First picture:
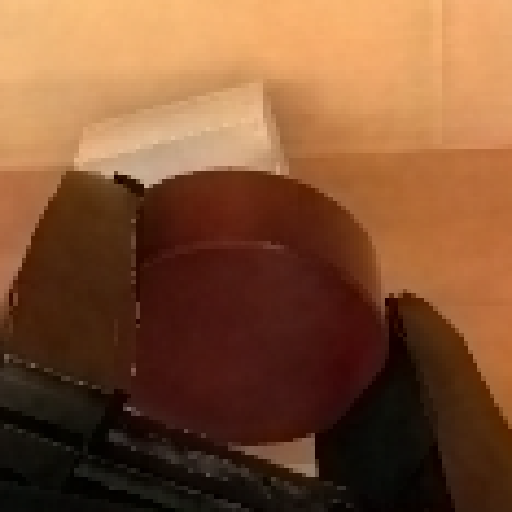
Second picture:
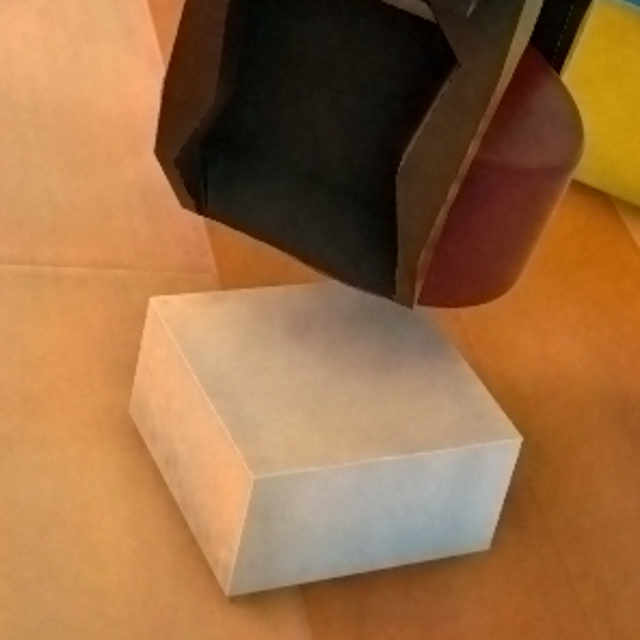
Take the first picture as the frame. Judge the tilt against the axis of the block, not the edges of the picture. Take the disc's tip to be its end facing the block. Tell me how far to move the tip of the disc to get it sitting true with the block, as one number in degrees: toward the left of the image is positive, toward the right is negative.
2°
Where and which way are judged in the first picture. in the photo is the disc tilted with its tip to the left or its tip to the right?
right
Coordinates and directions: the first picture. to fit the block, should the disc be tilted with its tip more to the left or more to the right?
left
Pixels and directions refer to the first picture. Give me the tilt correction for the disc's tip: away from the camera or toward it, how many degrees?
Away from the camera, 16°
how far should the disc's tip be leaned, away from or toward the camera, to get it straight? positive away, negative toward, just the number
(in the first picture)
+16°
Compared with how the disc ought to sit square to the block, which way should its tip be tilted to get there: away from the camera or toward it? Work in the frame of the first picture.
Away from the camera
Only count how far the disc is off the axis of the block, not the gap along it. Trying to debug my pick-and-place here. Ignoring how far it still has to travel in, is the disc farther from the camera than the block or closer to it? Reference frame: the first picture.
Closer
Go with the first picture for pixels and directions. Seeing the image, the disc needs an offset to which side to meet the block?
The left
